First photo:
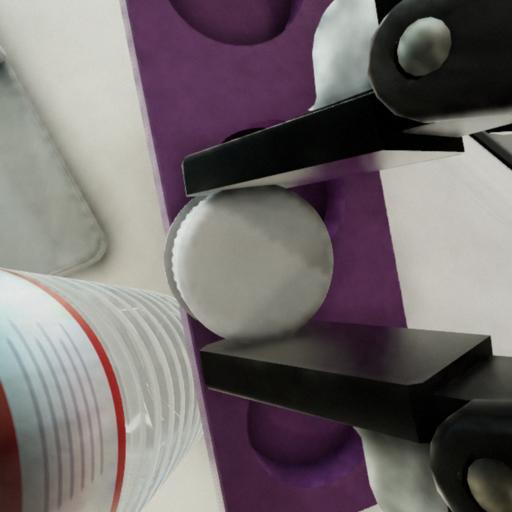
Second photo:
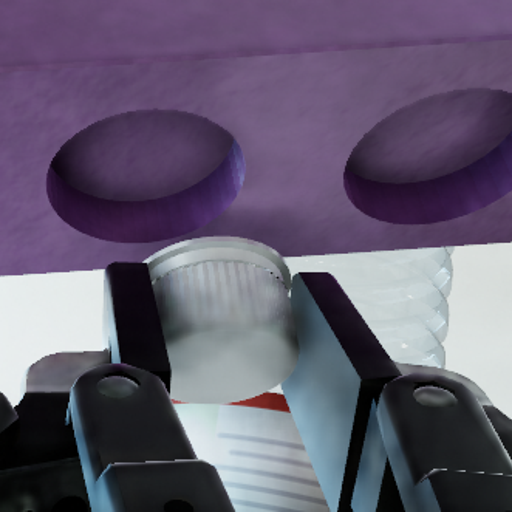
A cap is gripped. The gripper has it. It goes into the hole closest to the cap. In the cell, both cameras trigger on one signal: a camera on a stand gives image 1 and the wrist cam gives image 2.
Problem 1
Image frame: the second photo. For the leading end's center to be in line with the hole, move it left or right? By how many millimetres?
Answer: 8 mm left
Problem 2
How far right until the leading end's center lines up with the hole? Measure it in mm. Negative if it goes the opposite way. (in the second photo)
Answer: -8
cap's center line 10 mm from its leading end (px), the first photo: [250, 259]
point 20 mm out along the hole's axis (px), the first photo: [311, 190]
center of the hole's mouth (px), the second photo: [145, 181]
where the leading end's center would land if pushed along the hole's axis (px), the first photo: [225, 251]
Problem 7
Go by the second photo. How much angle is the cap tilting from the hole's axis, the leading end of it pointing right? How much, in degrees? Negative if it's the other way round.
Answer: 1
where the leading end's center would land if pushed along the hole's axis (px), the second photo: [199, 229]
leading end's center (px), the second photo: [208, 284]
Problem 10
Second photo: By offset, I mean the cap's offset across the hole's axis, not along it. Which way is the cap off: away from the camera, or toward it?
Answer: away
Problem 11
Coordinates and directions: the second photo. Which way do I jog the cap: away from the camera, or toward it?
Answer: toward
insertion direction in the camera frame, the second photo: [-0.06, -0.78, 0.63]
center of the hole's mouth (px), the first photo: [277, 194]
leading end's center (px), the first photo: [237, 256]
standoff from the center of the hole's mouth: 12 mm
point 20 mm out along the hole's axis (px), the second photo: [159, 278]
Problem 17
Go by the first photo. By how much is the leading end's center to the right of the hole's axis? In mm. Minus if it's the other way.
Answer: -12
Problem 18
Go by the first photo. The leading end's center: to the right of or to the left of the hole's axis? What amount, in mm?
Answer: 12 mm left
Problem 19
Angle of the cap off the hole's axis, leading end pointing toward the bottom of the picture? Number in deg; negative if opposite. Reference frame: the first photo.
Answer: 1
